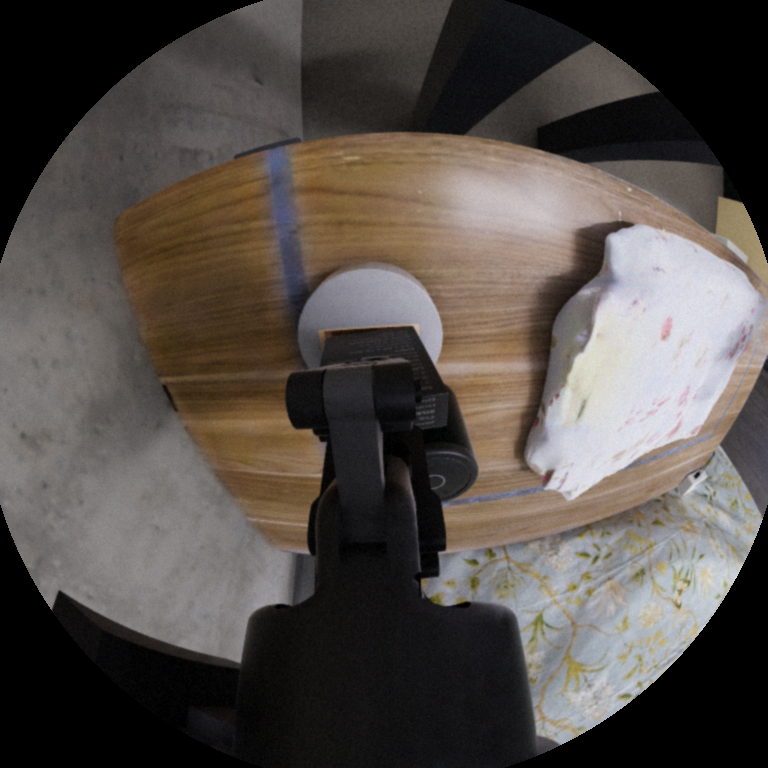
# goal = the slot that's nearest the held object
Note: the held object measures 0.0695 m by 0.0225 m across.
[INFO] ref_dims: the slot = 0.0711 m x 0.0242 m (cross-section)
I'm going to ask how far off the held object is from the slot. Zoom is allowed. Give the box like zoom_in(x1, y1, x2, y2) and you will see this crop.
zoom_in(280, 280, 460, 460)
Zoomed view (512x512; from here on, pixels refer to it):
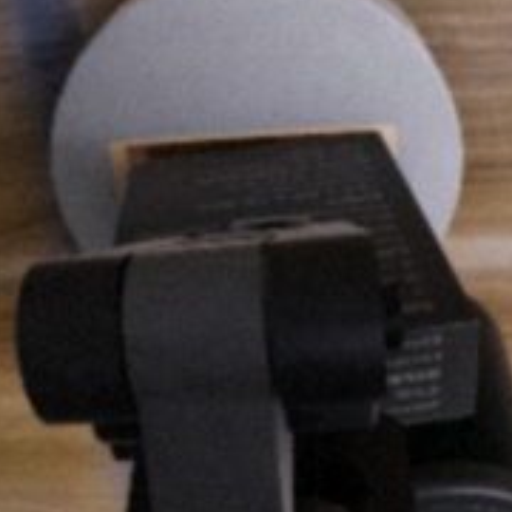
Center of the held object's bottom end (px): [259, 183]
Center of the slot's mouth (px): [254, 176]
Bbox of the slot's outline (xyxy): [125, 130, 379, 220]
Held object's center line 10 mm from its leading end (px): [261, 199]
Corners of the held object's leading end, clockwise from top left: [128, 163], [381, 131], [384, 204], [143, 235]
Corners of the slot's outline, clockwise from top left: [125, 146], [379, 130], [379, 207], [138, 220]
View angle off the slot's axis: 26.2°
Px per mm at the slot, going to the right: 3.5
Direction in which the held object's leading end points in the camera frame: [-0.10, -0.54, 0.84]
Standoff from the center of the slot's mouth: 5.2 mm
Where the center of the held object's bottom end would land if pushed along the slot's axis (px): [260, 175]
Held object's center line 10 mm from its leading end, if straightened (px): [258, 200]
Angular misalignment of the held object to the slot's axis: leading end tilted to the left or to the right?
Left
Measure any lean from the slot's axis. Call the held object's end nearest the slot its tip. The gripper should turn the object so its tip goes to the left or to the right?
So the tip goes to the right.
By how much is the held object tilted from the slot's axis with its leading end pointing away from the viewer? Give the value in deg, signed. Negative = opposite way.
2.9
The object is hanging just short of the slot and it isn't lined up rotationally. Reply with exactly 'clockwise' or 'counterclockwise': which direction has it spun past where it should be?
counterclockwise
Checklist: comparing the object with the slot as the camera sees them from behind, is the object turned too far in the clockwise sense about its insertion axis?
No
